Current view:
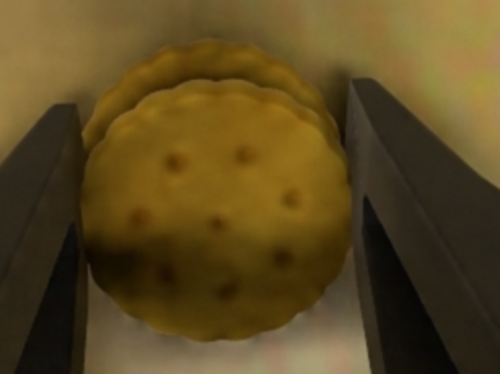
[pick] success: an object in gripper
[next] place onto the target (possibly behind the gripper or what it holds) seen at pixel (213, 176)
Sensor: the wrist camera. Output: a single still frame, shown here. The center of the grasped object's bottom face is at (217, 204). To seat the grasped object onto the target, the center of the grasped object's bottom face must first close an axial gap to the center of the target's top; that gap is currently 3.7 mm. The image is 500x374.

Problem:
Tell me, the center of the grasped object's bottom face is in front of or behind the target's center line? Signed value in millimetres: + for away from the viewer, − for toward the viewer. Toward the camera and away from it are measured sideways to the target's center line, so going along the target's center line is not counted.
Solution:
2.6

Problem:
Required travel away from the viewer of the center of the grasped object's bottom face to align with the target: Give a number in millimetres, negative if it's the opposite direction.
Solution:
-2.6

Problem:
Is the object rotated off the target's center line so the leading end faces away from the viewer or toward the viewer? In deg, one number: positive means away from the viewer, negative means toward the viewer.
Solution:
-6

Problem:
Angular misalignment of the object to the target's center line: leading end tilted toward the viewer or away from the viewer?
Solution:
Toward
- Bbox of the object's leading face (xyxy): [78, 75, 351, 322]
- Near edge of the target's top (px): (198, 45)
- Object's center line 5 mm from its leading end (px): (220, 221)
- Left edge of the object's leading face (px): (79, 220)
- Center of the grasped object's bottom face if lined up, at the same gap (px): (213, 185)
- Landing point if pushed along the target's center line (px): (216, 195)
